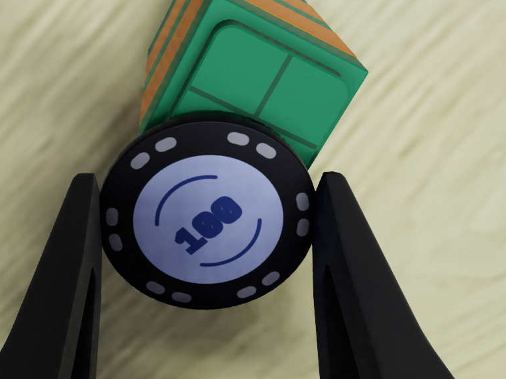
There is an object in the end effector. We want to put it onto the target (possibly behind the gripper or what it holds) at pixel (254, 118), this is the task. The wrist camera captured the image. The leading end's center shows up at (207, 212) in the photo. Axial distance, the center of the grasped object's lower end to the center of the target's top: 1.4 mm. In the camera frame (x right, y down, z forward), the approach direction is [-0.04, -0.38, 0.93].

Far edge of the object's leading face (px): (224, 298)
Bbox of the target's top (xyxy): [153, 18, 357, 207]
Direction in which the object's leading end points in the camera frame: [-0.04, -0.42, 0.91]
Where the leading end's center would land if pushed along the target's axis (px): (206, 209)
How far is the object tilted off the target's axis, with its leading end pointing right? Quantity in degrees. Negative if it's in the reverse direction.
1
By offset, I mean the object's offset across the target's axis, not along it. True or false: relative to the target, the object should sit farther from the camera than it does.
False
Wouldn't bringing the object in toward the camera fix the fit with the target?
Yes
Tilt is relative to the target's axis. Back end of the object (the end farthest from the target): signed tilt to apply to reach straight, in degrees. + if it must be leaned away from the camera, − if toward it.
-3°
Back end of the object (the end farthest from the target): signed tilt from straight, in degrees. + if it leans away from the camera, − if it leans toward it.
3°
